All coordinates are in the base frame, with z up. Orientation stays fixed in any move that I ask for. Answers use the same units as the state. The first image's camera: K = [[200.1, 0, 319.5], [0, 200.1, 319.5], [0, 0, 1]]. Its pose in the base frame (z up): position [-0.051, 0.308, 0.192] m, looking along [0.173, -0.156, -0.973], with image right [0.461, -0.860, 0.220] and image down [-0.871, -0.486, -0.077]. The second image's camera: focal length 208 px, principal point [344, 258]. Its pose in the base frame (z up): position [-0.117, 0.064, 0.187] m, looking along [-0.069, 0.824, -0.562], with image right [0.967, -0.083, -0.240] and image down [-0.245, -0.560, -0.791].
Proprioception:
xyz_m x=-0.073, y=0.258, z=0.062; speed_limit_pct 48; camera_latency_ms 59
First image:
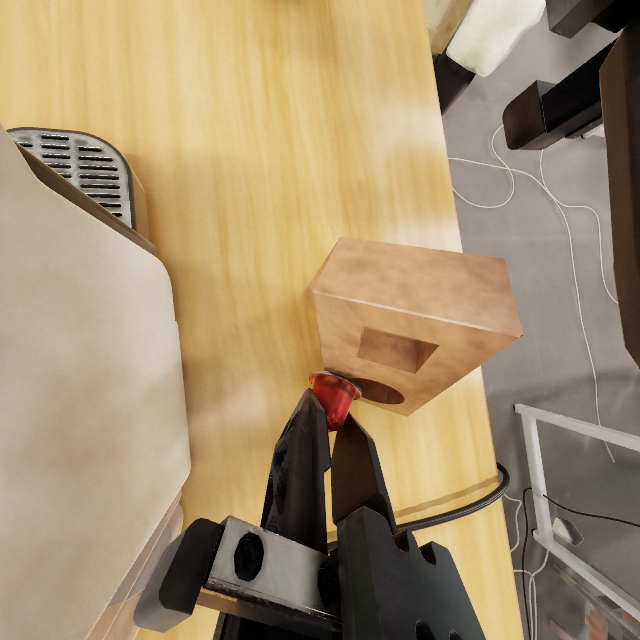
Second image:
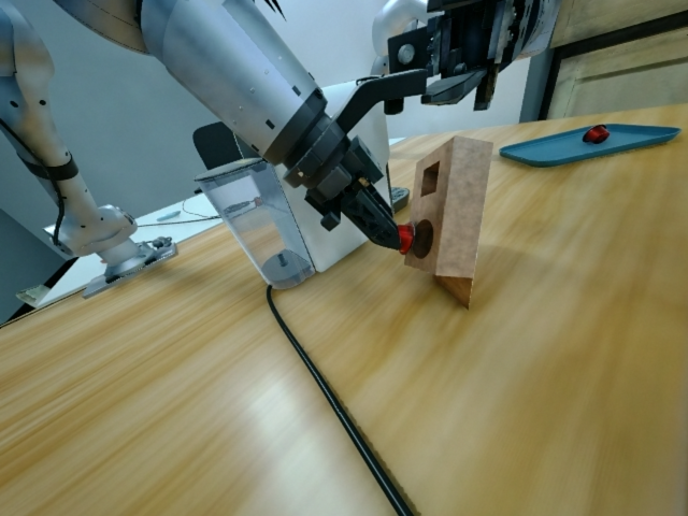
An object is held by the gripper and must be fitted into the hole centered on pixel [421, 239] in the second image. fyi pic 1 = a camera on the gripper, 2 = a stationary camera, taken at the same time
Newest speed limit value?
48%

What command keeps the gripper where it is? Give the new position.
x=-0.073, y=0.258, z=0.062
